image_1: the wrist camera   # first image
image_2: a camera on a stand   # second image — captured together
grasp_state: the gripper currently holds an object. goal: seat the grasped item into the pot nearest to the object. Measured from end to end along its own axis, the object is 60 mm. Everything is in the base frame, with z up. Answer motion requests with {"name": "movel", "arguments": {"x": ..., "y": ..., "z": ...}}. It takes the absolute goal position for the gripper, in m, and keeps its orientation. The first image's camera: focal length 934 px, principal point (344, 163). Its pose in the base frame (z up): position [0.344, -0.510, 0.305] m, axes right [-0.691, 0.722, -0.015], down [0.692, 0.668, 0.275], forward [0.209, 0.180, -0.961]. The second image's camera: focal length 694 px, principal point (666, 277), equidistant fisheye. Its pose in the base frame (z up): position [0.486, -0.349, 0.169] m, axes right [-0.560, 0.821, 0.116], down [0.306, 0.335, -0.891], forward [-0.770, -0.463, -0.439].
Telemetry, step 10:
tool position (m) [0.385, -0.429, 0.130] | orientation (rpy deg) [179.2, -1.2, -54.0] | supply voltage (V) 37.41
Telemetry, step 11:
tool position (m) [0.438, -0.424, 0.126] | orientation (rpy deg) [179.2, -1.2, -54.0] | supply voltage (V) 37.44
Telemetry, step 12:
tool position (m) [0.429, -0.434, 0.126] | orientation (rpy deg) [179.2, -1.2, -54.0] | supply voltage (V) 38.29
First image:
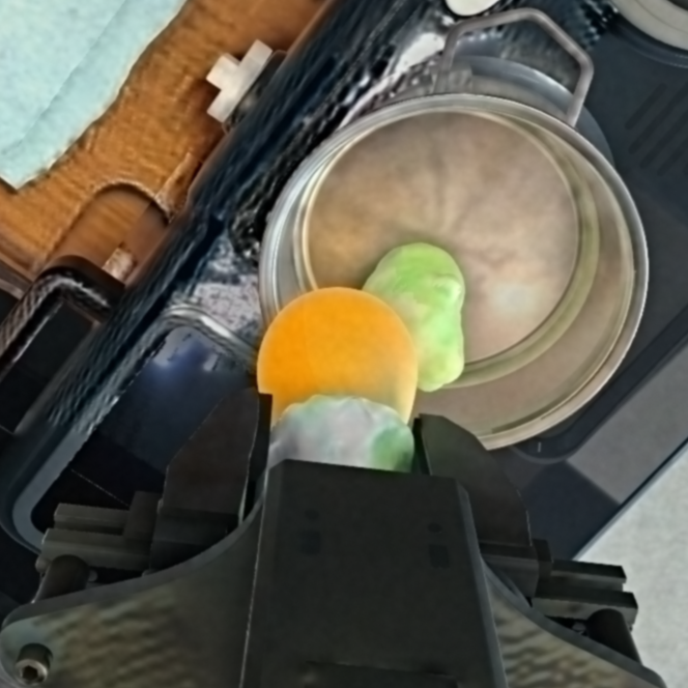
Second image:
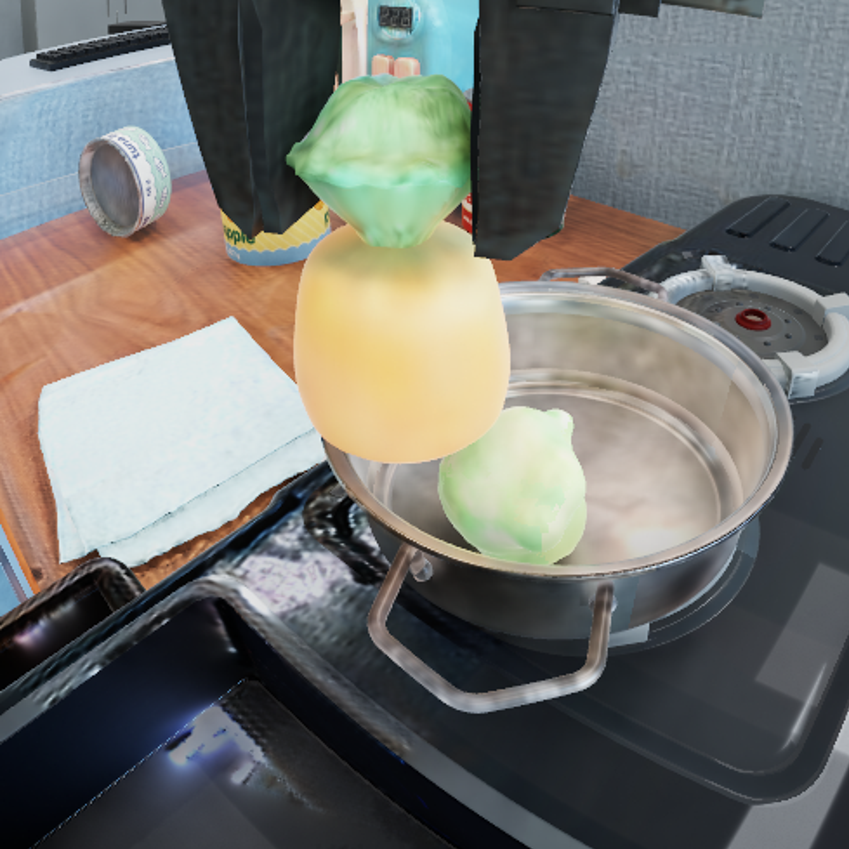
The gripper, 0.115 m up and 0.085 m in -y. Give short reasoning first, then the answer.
Now at [0.429, -0.434, 0.126]
Move by [0.000, -0.085, 0.115]
x: 0.429 + 0.000 = 0.429
y: -0.434 - 0.085 = -0.519
z: 0.126 + 0.115 = 0.241
Final answer: {"name": "movel", "arguments": {"x": 0.429, "y": -0.519, "z": 0.241}}
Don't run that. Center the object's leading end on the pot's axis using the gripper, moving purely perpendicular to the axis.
{"name": "movel", "arguments": {"x": 0.397, "y": -0.423, "z": 0.126}}
